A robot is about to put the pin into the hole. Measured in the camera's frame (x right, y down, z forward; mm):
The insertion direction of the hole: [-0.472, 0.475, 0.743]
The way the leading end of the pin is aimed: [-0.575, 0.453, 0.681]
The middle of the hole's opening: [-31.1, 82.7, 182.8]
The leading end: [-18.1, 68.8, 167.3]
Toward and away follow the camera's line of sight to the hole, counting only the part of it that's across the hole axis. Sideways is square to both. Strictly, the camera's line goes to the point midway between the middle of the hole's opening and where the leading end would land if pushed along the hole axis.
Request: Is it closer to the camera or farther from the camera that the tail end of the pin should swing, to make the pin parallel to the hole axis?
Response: Closer
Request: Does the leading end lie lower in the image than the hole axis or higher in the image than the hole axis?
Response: Higher
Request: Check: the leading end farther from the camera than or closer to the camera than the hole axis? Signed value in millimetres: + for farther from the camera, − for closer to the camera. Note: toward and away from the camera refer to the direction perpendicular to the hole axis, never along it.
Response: 3.1
